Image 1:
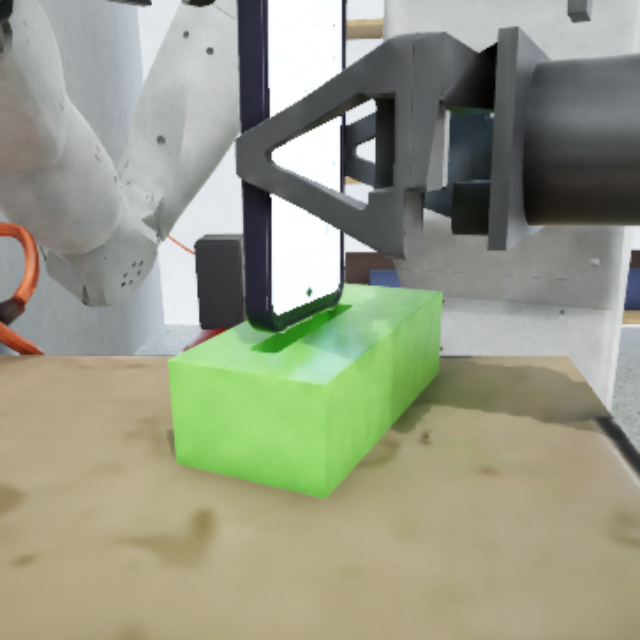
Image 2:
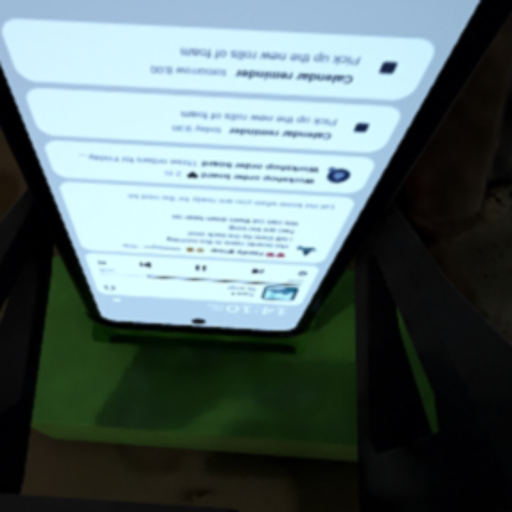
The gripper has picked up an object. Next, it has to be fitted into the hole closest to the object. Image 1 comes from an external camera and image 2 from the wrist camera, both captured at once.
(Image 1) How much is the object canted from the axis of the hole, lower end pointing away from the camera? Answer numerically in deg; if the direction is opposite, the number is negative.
-3
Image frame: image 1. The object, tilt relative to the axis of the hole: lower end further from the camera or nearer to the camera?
nearer
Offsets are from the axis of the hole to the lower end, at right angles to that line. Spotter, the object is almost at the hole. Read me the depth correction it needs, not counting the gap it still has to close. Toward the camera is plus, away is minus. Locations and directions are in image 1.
+1 mm
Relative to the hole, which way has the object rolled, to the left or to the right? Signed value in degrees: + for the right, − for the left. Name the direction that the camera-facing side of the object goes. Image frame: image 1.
+1
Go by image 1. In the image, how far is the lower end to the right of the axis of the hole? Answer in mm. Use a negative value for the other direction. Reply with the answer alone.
-3
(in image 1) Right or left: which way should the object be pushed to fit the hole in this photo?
It should be pushed to the right.
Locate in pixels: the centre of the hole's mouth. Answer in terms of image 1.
(306, 325)
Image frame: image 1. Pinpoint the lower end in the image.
(299, 319)
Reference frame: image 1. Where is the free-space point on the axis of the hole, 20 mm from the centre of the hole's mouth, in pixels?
(305, 282)
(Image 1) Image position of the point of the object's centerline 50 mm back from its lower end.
(298, 206)
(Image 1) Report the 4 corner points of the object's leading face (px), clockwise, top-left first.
(252, 334), (318, 305), (339, 306), (276, 337)
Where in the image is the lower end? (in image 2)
(198, 321)
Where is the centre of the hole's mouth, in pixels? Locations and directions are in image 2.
(198, 331)
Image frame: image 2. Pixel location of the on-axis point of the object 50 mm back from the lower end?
(201, 260)
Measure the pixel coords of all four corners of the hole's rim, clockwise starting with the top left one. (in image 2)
(95, 309), (306, 321), (306, 354), (90, 341)
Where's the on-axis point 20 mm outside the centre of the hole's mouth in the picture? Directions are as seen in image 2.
(195, 312)
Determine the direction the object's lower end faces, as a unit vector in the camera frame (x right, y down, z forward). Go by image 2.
[0.00, 0.42, 0.91]
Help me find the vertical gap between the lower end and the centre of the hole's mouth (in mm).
3 mm
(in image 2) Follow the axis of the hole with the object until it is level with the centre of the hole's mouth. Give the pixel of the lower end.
(198, 324)
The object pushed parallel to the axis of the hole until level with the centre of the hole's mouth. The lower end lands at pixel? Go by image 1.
(299, 324)
